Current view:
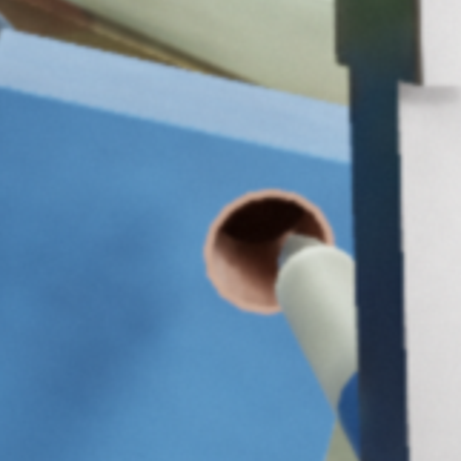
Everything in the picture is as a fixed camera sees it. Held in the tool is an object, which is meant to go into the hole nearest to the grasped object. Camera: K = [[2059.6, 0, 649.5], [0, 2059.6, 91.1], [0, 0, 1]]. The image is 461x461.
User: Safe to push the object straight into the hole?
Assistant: No. Tilt the object's back end 5° left and 5° to the near side, pivoting on its leading end. Move the object 3.0 mm left and 6.5 mm to the far side. Then guide it straight in.
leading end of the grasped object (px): (291, 238)
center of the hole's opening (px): (270, 251)
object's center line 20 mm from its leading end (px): (323, 294)
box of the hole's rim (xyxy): [211, 196, 327, 307]
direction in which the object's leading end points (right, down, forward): [-0.34, -0.26, 0.90]
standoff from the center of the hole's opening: 19.6 mm
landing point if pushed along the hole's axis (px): (280, 200)
